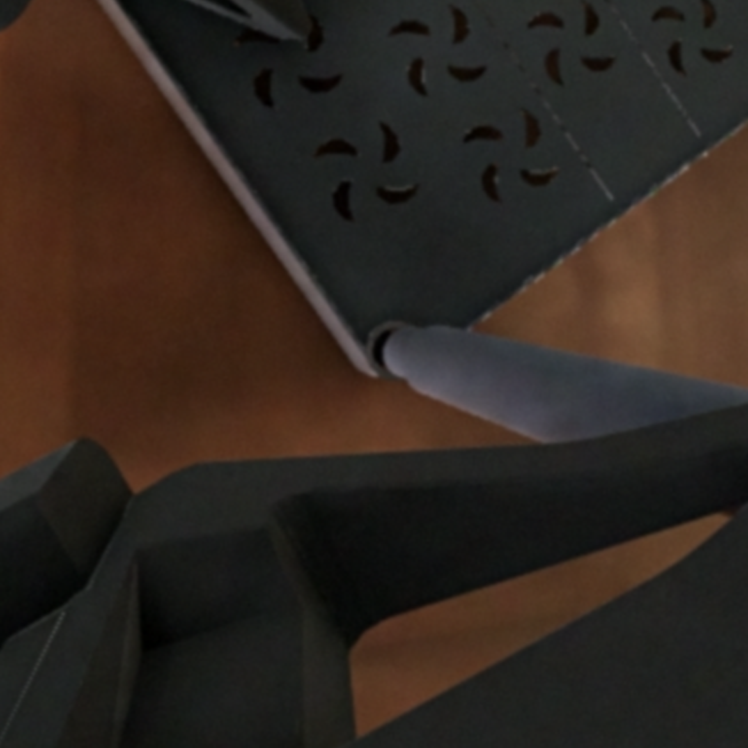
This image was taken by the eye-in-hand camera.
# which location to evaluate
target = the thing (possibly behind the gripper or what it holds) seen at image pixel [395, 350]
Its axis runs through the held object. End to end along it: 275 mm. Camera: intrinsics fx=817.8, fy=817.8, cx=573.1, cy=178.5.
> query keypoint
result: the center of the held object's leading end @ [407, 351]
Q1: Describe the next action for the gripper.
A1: Swing the held object's back end 14 degrees to the left and 5 degrees toward the top of the picture, pivoting on its leading end. Then push it straight in.
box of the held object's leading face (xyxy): [383, 326, 431, 376]
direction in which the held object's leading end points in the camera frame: [-0.53, 0.07, 0.85]
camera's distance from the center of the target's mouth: 24.4 cm
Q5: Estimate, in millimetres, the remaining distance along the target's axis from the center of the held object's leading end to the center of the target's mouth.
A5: Hard to tell when looking along the axis: about 21 to 46 mm. A look from the side would settle it.
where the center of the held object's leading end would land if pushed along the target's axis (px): [396, 349]
